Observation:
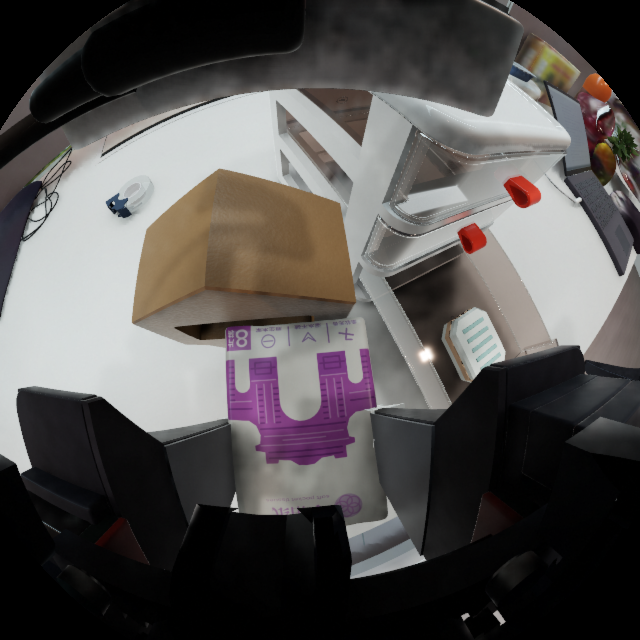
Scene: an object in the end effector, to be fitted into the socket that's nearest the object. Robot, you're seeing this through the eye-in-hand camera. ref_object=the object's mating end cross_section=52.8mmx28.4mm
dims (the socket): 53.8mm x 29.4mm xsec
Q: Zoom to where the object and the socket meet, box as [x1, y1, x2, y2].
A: [120, 190, 510, 580]
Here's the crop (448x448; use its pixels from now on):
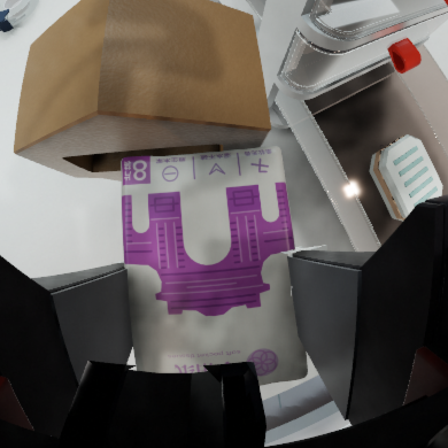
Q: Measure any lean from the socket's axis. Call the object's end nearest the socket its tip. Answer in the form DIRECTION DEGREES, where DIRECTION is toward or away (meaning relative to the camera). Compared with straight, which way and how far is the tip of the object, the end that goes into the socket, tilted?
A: away 6
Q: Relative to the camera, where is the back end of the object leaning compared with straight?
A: Toward the camera
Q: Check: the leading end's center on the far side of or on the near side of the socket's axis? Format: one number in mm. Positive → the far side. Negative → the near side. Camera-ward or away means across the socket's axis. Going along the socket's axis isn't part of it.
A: 1.0
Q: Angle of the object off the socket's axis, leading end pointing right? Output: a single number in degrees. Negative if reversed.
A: 1
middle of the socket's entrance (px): (146, 160)
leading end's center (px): (201, 162)
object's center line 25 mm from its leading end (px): (207, 233)
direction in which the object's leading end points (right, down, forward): [-0.10, -0.94, 0.33]
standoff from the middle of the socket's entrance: 1.5 mm
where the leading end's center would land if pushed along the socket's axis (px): (201, 158)
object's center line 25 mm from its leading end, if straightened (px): (207, 233)
